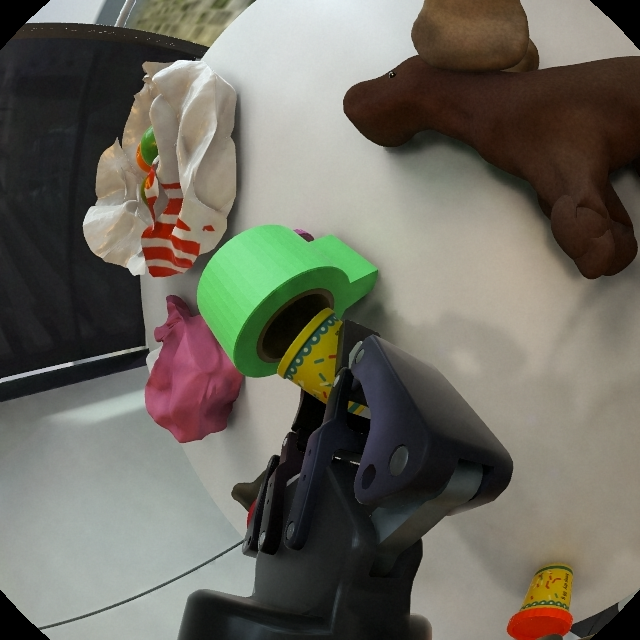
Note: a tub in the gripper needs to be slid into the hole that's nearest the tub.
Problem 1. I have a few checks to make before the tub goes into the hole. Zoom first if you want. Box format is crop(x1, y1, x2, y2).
crop(200, 260, 340, 400)
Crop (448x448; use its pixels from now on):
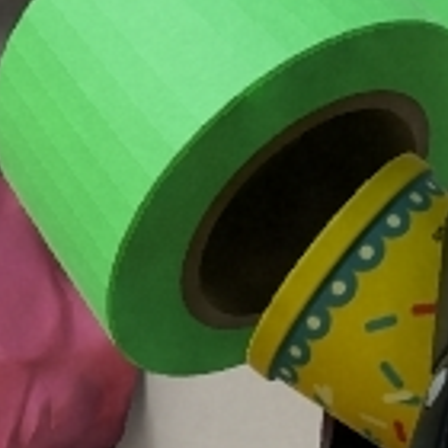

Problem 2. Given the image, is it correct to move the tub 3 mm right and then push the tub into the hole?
Not yet. Tilt the tub's rear end 9° left and 16° toward the camera, pivoting on its leading end. Then make that move, and slide it straight in.

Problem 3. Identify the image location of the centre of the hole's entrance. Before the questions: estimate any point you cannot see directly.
(312, 218)

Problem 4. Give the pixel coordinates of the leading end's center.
(331, 260)

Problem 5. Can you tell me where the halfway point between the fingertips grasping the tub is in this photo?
(446, 318)

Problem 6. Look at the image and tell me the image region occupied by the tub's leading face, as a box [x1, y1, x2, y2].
[244, 151, 413, 364]

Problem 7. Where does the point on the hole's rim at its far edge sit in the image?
(350, 260)

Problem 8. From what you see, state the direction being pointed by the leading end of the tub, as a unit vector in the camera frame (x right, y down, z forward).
[-0.79, -0.60, 0.17]

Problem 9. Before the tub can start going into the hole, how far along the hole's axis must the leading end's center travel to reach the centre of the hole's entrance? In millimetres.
9 mm

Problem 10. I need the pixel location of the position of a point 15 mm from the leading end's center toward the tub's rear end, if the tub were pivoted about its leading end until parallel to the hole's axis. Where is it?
(386, 320)

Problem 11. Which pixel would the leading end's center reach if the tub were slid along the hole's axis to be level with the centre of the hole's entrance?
(302, 227)
